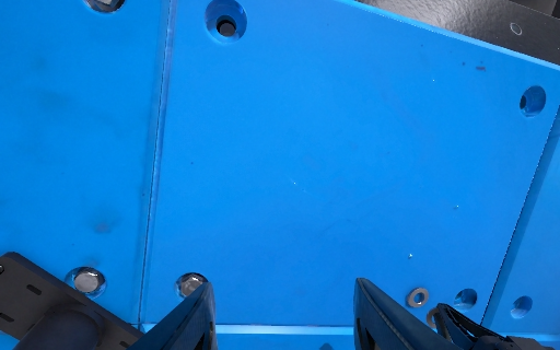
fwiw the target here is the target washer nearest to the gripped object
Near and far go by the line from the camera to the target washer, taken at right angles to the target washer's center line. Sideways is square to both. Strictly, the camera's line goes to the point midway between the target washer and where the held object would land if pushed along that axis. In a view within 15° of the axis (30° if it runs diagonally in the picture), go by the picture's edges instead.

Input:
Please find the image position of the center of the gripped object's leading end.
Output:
x=437, y=317

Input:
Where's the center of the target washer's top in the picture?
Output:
x=419, y=298

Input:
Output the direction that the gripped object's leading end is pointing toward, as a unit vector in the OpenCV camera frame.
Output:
[-0.02, -0.15, 0.99]

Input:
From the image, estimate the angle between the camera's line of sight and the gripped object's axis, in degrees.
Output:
45 degrees

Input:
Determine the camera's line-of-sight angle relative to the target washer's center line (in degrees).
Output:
51 degrees

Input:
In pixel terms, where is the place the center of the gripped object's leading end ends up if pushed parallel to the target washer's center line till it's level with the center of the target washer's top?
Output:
x=419, y=299

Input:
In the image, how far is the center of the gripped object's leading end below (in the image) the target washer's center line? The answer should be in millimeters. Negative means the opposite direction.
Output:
1.6
